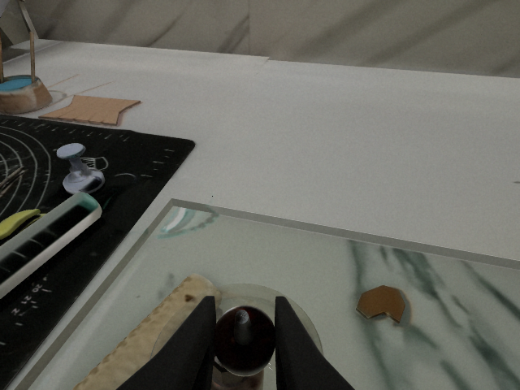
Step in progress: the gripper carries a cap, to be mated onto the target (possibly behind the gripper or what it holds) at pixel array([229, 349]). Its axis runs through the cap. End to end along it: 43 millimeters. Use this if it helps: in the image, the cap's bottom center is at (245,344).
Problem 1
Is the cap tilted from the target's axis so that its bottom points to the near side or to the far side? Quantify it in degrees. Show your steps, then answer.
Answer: If it were straight, the cap would be seen about 25° from end-on
It's seen about 8° from end-on
Its rear end leans 25 - 8 = 17° to the near side, so its bottom points to the far side
Answer: Far side, 17°
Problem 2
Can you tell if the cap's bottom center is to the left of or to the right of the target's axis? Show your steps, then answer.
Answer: Bottom at (245,344), target at (229,349)
Gap along the axis ≈ 2.6 mm
Pushed straight on, it lands at (245,347)
Its miss has a component of 16.3 px right
Scale that way ≈ 2.79 px/mm
Offset = 16.3 / 2.79 = 5.8 mm
Answer: Right
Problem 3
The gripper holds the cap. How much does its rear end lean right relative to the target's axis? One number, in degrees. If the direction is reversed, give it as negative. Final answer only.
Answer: -2
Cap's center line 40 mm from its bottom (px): (241,318)
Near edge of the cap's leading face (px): (248,376)
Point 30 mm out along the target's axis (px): (224,303)
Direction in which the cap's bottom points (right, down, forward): [-0.02, 0.55, 0.83]
